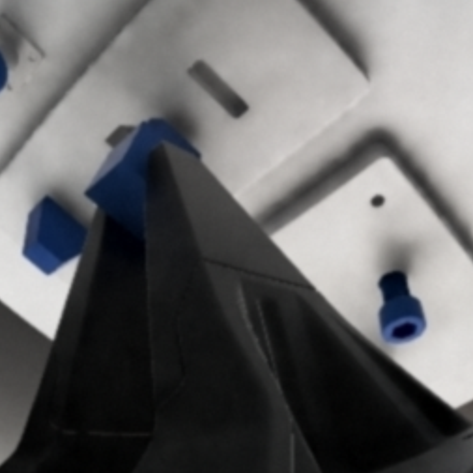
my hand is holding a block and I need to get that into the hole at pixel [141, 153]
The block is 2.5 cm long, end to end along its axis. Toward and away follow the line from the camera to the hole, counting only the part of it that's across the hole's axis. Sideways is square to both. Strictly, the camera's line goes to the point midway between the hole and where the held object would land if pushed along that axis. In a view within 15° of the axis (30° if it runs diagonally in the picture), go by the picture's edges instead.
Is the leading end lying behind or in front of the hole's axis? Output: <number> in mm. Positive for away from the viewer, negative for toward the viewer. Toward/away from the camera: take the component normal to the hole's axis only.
-9
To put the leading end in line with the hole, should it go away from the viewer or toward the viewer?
Away
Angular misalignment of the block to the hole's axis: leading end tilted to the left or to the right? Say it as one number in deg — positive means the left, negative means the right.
2
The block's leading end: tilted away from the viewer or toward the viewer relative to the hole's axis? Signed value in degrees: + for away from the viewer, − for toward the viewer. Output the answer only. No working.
-2
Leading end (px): (170, 146)
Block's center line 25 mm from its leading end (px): (144, 212)
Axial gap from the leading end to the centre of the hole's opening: 5 mm
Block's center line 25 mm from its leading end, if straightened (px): (142, 208)
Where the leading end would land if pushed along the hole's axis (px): (174, 137)
